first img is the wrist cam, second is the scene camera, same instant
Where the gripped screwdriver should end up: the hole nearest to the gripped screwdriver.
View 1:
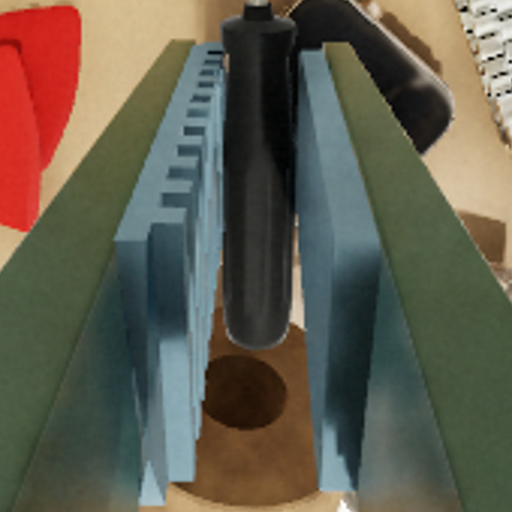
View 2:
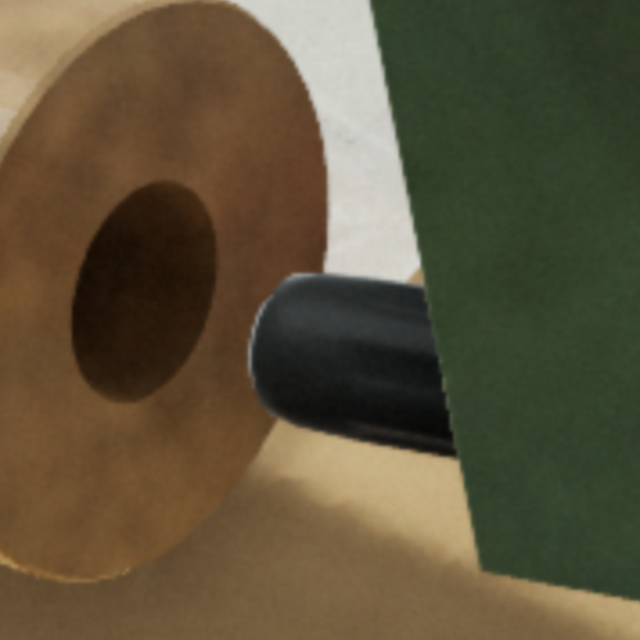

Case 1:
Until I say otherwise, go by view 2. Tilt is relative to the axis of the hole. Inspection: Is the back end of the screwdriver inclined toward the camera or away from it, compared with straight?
The back end is inclined 7.3° away from the camera.
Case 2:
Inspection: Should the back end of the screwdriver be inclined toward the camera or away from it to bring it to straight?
The back end should be inclined 7.3° toward the camera.
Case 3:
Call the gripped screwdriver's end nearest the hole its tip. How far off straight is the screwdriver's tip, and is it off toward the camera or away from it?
7.3°, toward the camera
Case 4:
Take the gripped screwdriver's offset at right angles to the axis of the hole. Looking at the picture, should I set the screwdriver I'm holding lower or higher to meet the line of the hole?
higher
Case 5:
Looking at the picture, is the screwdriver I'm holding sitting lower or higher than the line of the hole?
lower
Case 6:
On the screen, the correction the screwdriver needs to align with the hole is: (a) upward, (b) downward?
(a) upward
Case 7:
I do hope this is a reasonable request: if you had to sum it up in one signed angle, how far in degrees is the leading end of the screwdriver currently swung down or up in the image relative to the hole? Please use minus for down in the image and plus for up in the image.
-6.5°
